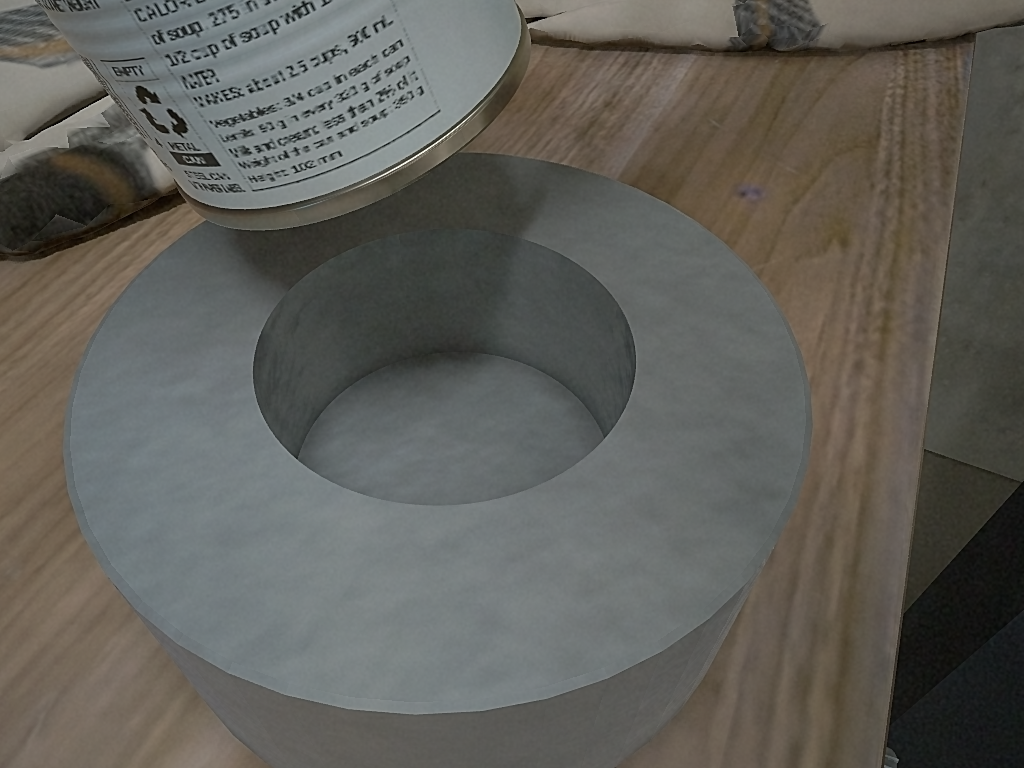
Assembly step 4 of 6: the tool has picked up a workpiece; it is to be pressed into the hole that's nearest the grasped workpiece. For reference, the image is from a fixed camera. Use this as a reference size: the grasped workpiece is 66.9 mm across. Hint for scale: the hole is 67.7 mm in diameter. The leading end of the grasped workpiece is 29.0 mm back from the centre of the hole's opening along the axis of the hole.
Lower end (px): (352,103)
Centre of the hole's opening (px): (446,344)
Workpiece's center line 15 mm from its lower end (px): (310,23)
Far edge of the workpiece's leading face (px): (349,25)
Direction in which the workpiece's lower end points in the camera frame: [0.30, 0.61, 0.73]
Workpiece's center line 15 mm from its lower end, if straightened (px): (339,17)
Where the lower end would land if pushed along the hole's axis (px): (371,234)
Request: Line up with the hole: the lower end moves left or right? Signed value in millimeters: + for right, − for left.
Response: 12.1
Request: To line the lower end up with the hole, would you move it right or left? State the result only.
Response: Right
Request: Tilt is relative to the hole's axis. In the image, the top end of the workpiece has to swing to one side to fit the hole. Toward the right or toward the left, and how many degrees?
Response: Toward the right, 19°
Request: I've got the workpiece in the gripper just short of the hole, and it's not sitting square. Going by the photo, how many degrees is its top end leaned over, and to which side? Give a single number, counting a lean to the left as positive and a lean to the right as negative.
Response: 19°
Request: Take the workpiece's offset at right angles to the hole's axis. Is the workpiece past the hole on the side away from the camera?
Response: Yes
